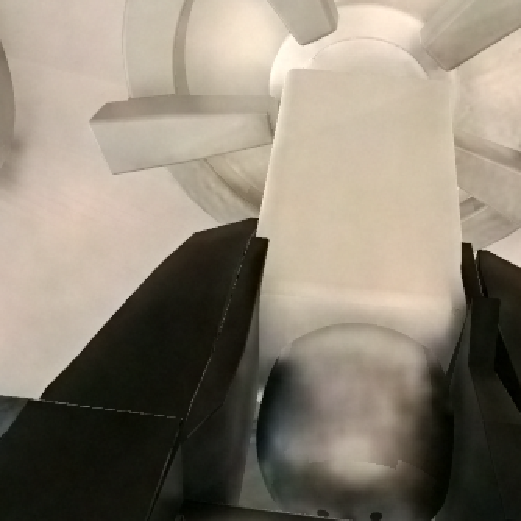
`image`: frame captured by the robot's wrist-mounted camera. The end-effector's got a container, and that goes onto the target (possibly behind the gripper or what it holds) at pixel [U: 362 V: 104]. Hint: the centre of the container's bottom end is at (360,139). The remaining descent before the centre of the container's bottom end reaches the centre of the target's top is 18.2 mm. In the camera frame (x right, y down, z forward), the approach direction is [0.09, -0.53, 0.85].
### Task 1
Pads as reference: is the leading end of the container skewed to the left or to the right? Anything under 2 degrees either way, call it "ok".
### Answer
ok
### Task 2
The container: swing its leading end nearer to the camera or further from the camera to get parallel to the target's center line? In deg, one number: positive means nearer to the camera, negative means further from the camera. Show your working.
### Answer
If it were straight, the container would be seen about 32° from end-on
It's seen about 35° from end-on
Its rear end leans 35 - 32 = 3° further from the camera, so its leading end points nearer to the camera
Answer: -3
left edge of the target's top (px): (292,100)
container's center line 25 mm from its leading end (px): (356,215)
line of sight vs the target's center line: 28 degrees
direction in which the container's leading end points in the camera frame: [0.09, -0.58, 0.81]
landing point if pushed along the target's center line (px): (362,103)
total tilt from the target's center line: 4 degrees
